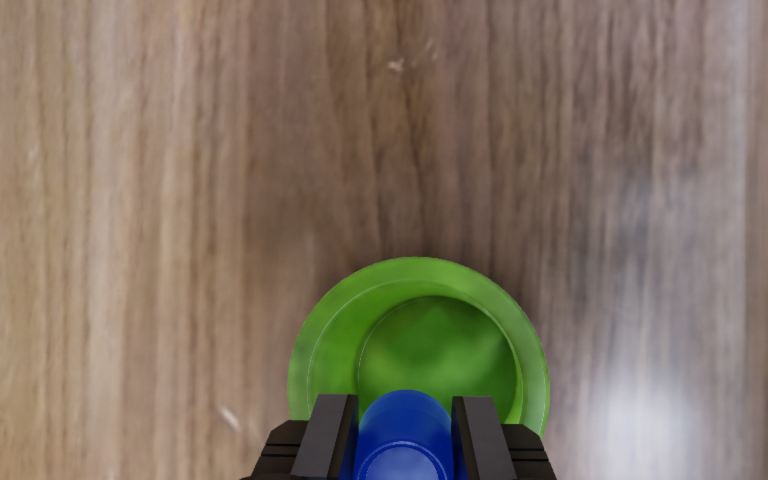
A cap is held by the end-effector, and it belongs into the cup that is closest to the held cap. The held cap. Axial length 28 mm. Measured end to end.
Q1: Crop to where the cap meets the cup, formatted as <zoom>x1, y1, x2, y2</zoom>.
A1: <zoom>230, 80, 630, 480</zoom>
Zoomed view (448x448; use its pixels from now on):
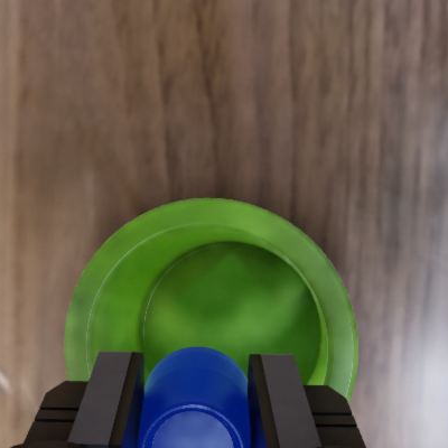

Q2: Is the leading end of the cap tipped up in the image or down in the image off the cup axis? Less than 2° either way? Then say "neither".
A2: up

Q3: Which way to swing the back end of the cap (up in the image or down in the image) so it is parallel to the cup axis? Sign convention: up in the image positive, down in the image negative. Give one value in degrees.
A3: 8.4

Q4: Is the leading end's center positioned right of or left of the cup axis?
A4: left

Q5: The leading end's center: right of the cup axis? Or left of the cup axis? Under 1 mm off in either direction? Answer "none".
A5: left

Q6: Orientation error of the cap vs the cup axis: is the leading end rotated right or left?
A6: left

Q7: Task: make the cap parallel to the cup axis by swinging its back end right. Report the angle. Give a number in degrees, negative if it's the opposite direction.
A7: -7.2

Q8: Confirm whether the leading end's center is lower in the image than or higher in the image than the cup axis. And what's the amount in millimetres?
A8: lower, 8.7 mm

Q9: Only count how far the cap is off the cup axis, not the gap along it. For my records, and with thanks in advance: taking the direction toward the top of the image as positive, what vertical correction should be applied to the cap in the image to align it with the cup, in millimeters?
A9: +8.7 mm
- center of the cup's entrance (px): (206, 346)
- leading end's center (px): (197, 399)
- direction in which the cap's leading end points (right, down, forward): [0.05, -0.07, 1.00]

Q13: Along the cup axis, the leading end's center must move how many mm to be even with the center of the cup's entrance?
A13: Hard to tell from nearly end-on: probably 0 to 11 mm. A look from the side would help.
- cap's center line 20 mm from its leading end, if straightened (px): (177, 418)
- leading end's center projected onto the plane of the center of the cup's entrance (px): (199, 397)
